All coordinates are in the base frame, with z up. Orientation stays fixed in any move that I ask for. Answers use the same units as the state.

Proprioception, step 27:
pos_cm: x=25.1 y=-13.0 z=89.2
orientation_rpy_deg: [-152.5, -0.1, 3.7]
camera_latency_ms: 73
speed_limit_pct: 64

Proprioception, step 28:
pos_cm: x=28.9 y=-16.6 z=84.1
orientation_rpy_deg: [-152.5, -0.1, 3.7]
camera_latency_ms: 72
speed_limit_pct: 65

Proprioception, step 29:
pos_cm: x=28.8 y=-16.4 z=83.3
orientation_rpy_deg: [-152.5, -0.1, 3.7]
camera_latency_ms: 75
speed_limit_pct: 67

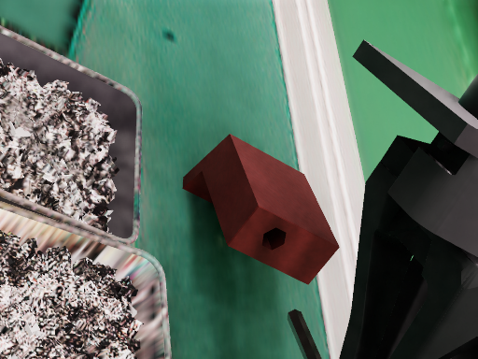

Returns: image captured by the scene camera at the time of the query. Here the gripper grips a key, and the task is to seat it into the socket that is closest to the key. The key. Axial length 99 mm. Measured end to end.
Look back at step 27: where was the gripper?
x=25.1 y=-13.0 z=89.2

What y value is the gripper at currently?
-16.4 cm

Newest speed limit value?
67%
